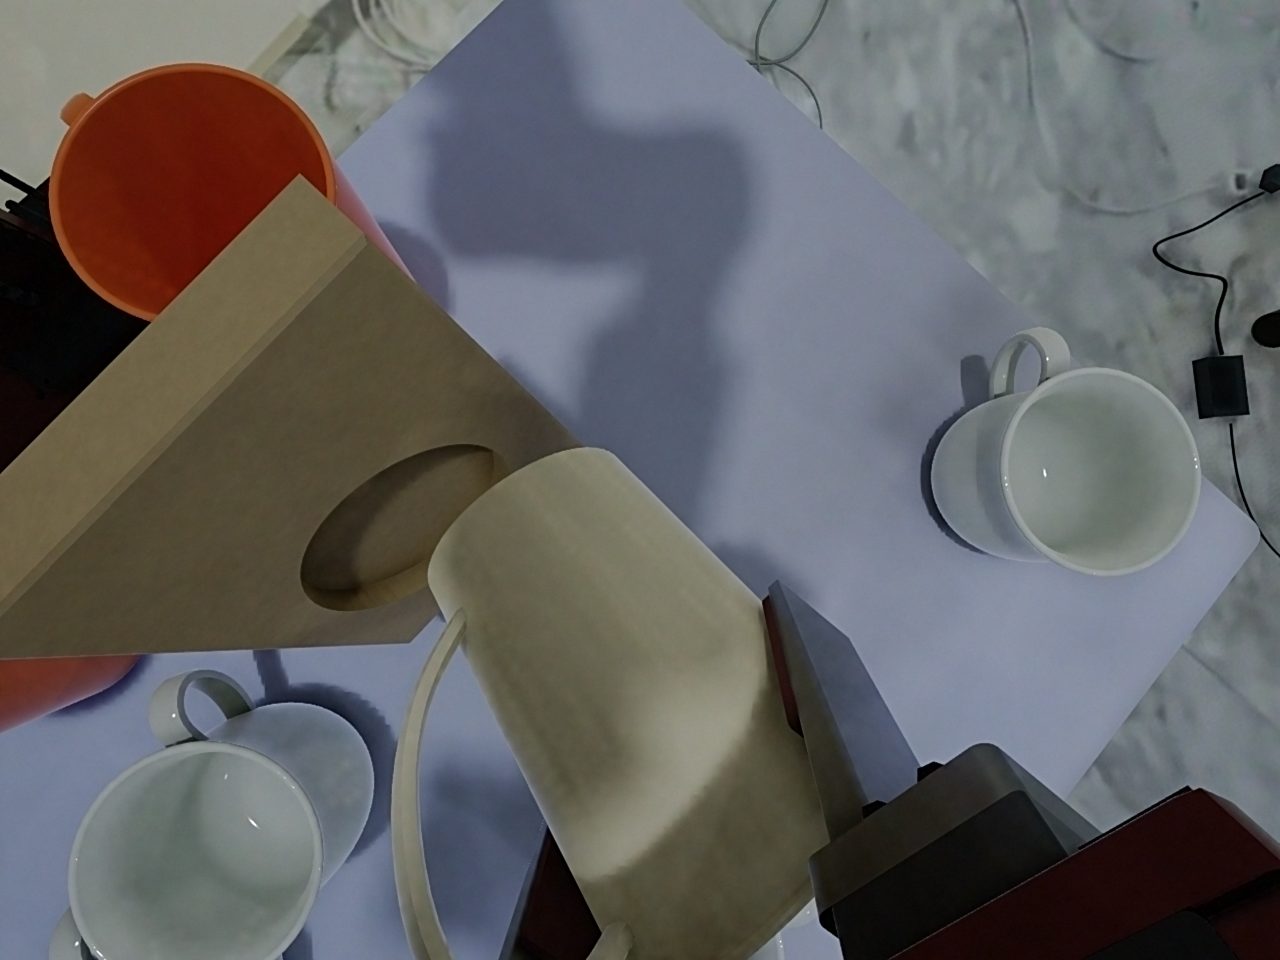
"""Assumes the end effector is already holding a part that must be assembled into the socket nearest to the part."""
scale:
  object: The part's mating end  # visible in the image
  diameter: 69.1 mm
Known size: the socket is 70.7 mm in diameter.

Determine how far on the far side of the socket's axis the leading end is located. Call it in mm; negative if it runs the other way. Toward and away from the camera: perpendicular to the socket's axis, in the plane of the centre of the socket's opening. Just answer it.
-5.1
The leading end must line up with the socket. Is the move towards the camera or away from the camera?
away
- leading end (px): x=533, y=527
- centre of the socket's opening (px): x=419, y=530
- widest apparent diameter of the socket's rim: 239 px
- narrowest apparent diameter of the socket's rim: 121 px
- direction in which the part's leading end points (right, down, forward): [-0.61, -0.69, 0.38]
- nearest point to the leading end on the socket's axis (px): x=468, y=591
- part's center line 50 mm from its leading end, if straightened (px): x=644, y=647
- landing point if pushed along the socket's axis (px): x=481, y=471
